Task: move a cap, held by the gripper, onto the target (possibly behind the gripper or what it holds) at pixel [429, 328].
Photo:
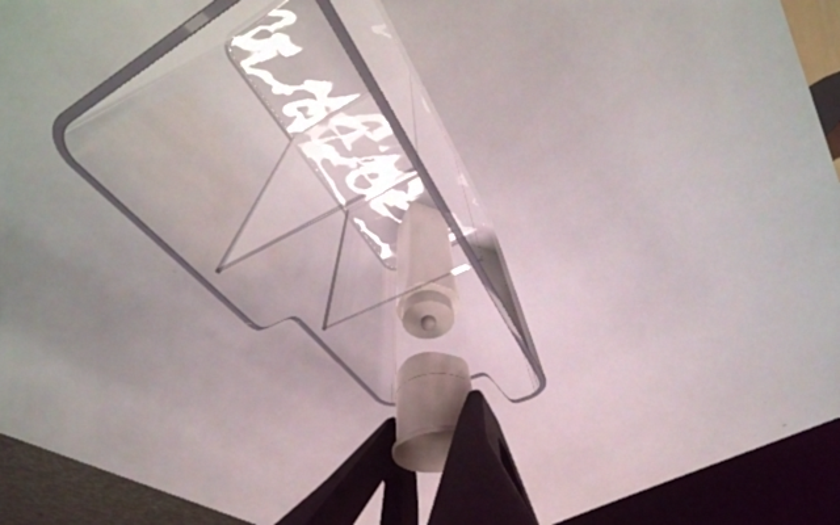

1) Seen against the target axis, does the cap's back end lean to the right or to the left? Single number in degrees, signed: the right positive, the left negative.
1
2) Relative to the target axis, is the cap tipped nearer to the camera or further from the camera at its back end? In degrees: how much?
6 degrees further
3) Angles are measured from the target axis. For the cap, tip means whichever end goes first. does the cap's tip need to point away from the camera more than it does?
yes
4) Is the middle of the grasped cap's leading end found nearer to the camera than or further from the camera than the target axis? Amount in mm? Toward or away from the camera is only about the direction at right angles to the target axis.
2.8 mm further
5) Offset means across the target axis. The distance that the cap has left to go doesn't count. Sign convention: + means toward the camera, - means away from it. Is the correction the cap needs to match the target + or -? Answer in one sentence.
The correction is +.
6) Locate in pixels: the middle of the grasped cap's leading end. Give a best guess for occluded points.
(432, 373)
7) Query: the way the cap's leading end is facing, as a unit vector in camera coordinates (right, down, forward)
[-0.06, -0.67, 0.74]
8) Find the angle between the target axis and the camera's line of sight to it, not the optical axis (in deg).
45
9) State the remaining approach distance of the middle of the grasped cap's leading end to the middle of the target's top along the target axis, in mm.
17.8 mm
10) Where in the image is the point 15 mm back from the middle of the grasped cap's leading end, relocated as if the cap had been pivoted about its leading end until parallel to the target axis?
(435, 413)
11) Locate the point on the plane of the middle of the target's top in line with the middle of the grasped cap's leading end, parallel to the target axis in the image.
(429, 333)
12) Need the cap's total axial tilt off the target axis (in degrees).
6
